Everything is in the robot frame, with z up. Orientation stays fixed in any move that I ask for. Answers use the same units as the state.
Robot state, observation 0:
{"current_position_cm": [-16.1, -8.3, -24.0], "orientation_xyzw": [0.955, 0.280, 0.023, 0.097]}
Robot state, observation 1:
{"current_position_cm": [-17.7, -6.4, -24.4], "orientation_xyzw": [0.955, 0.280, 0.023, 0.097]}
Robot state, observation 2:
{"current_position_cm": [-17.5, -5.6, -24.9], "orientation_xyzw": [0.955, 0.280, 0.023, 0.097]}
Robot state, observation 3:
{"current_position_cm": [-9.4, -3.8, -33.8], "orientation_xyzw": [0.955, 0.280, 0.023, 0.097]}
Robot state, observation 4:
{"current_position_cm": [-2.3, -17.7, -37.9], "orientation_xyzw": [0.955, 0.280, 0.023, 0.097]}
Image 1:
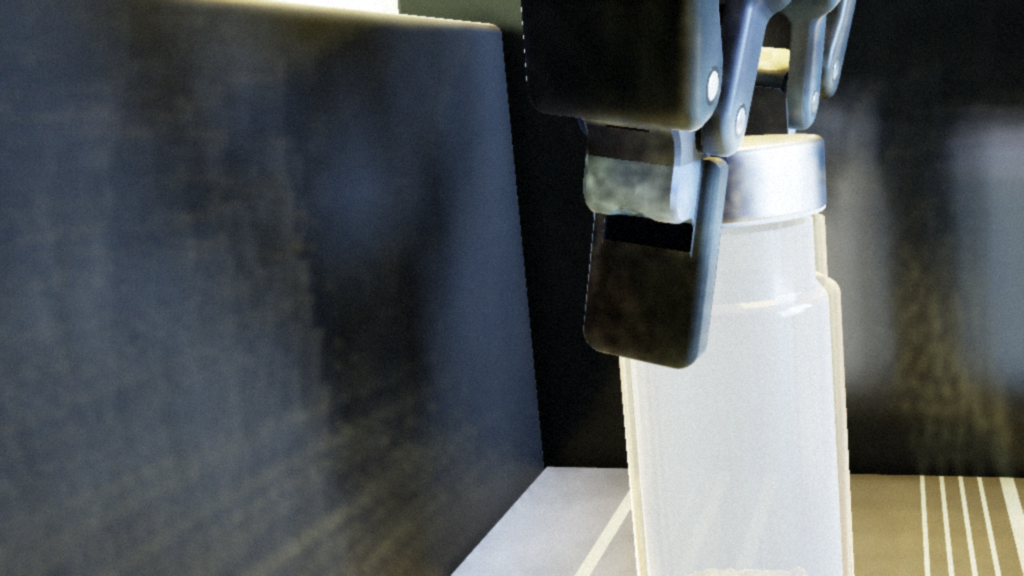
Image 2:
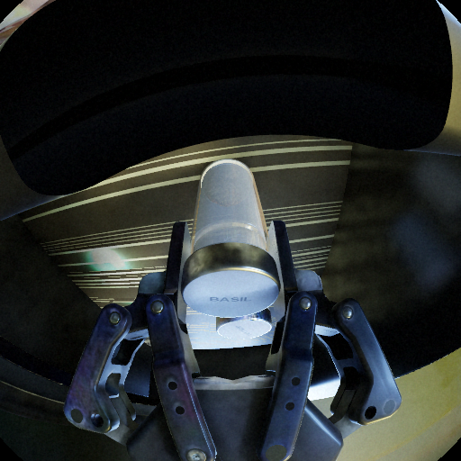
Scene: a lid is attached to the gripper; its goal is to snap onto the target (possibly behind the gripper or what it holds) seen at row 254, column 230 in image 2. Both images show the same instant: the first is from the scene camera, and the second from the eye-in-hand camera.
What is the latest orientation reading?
[0.955, 0.280, 0.023, 0.097]

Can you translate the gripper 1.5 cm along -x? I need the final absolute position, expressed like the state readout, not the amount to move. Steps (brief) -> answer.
Now at [-2.3, -17.7, -37.9]
Move by [-1.5, 0.0, 0.0]
x: -2.3 - 1.5 = -3.8
y: -17.7 + 0.0 = -17.7
z: -37.9 + 0.0 = -37.9
Answer: [-3.8, -17.7, -37.9]

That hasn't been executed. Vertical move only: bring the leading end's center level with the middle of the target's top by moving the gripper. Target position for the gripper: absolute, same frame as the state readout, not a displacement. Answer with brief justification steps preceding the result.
Now at [-2.3, -17.7, -37.9]
Move by [0.0, 0.0, -1.4]
x: -2.3 + 0.0 = -2.3
y: -17.7 + 0.0 = -17.7
z: -37.9 - 1.4 = -39.3
Answer: [-2.3, -17.7, -39.3]
